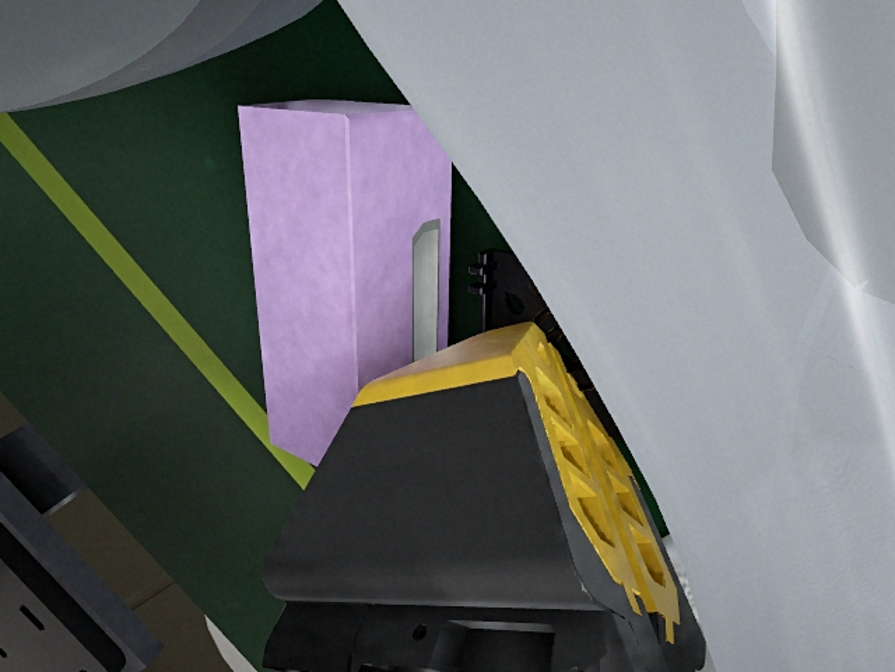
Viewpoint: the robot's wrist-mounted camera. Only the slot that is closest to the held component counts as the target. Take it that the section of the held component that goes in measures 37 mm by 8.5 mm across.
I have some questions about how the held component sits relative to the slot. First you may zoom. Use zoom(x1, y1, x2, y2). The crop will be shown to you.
zoom(270, 160, 600, 490)
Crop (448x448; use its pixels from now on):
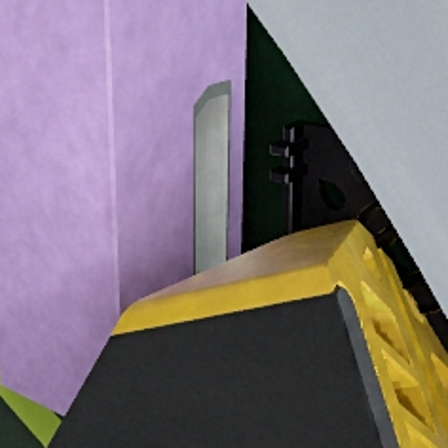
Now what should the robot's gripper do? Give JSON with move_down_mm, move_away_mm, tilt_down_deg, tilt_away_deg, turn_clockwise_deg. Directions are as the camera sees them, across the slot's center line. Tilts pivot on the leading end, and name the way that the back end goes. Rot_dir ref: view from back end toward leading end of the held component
{"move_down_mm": -2.1, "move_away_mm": 6.7, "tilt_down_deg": 1, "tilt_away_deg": 0, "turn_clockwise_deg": 1}
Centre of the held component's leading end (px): (282, 229)
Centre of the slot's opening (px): (211, 198)
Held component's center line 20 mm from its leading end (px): (388, 256)
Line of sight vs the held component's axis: 60 degrees
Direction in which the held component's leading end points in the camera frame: [-0.81, -0.22, 0.54]
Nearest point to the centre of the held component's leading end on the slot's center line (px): (303, 223)
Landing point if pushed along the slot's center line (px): (188, 203)
